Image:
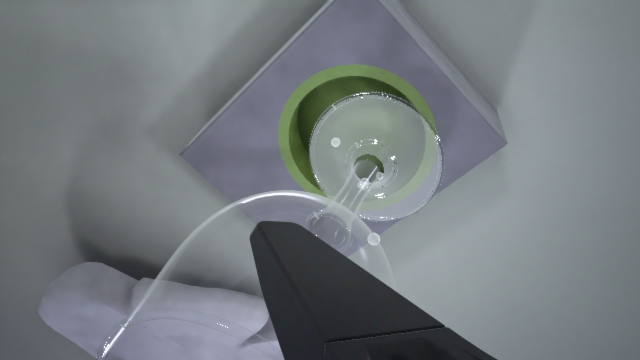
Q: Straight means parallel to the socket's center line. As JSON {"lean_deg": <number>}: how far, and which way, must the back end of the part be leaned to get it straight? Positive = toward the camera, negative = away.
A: {"lean_deg": -3}
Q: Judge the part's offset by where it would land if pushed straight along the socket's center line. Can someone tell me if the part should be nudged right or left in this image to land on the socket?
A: It should be nudged left.
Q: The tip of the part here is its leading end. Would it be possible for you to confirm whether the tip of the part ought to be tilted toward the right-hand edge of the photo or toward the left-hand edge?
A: It ought to be tilted toward the left-hand edge.
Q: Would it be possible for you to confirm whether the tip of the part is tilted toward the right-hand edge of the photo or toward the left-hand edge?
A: It is tilted toward the right-hand edge.
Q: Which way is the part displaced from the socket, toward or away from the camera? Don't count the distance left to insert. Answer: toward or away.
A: away
